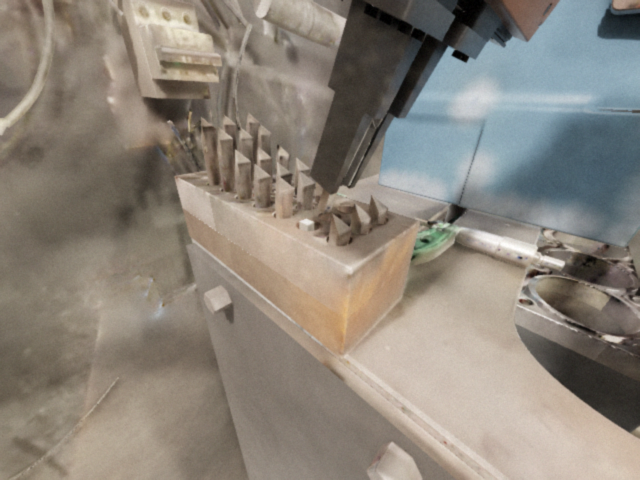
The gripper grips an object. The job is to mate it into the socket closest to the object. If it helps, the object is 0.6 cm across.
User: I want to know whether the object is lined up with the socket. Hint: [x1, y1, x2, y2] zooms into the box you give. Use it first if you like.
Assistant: [280, 150, 380, 250]
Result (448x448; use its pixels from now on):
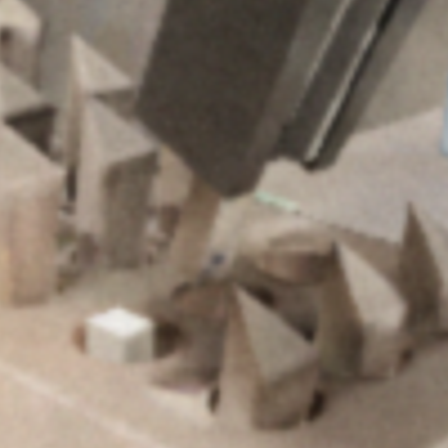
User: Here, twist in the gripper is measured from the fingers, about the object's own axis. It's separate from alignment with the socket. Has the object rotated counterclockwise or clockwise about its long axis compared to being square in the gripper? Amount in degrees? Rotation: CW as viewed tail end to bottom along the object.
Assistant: Hard to tell from this view: somewhere between 29 degrees clockwise and 14 degrees counterclockwise. I'd look again from closer, or from another side.
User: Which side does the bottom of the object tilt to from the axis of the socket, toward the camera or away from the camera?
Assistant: away
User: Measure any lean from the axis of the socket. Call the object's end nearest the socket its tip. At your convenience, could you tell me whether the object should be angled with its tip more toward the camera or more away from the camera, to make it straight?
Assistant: Toward
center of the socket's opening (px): [223, 297]
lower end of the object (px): [199, 270]
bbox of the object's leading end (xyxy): [167, 254, 231, 288]
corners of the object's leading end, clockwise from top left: [167, 259], [205, 254], [231, 282], [192, 288]
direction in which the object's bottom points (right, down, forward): [-0.26, 0.74, 0.62]
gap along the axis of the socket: 3.6 mm
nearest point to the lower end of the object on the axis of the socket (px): [224, 271]
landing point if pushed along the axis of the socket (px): [198, 297]
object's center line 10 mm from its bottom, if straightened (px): [202, 193]
